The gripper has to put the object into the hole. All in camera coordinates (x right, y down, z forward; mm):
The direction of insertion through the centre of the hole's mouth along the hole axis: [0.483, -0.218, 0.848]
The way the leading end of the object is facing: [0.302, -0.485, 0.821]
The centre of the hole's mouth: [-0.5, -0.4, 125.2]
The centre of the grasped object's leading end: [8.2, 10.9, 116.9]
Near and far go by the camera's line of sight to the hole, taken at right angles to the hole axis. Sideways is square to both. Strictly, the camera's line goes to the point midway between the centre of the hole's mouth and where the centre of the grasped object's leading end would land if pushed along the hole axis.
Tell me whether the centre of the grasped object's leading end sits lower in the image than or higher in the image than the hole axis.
Lower

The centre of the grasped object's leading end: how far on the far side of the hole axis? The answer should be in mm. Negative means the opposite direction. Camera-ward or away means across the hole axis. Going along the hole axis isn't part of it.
-6

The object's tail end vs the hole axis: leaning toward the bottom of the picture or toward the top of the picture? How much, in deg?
Down, 19°
